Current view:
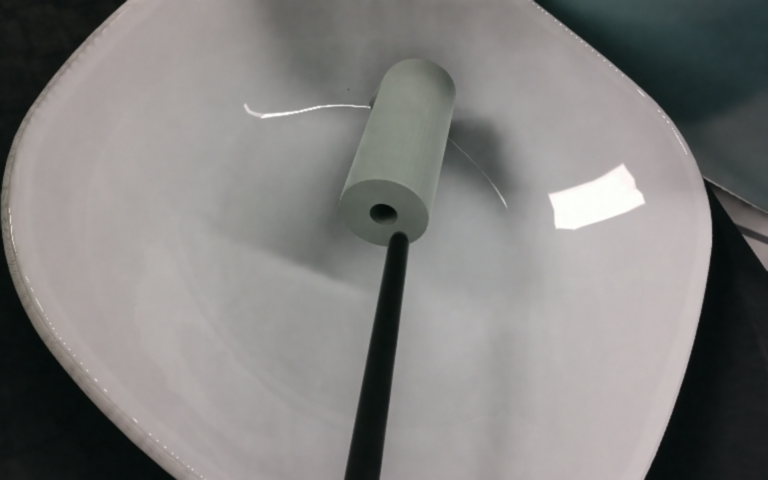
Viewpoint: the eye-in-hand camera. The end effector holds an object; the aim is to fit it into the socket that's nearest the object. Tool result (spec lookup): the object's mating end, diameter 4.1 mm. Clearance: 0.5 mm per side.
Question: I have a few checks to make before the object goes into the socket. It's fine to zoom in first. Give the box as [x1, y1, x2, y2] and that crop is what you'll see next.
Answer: [310, 180, 500, 370]
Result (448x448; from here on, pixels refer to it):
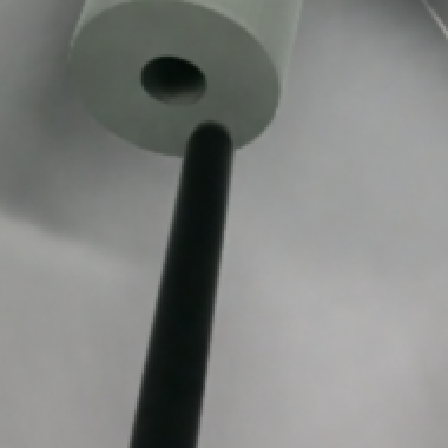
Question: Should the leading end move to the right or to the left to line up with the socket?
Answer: left
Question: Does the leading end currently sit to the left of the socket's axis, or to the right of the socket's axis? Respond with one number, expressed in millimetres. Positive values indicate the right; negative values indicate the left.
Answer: 3.9
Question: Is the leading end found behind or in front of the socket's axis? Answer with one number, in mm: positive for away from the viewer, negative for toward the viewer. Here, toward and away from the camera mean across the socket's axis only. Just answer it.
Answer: 1.3
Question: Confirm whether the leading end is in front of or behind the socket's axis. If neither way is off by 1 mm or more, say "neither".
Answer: behind
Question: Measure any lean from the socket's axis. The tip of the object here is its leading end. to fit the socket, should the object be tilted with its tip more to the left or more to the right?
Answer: right
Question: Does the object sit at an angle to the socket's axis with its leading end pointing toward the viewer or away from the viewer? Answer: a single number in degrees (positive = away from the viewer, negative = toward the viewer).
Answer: 2
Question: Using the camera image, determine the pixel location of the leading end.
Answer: (212, 131)
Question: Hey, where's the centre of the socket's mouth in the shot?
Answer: (173, 81)
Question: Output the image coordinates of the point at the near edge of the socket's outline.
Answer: (179, 57)
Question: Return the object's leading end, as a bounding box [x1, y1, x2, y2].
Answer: [189, 114, 236, 148]
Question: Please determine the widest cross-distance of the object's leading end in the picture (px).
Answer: 46
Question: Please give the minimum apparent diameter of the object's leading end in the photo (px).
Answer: 33
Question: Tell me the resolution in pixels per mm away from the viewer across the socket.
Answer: 9.4
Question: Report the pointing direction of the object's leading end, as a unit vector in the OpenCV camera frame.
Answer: [0.13, -0.69, 0.71]
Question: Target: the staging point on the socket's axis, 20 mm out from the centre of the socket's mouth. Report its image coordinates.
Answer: (116, 279)
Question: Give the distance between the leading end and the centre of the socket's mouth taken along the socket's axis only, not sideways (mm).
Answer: 2.8
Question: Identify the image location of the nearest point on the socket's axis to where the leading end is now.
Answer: (166, 106)
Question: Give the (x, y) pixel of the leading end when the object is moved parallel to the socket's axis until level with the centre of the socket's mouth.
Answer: (219, 106)
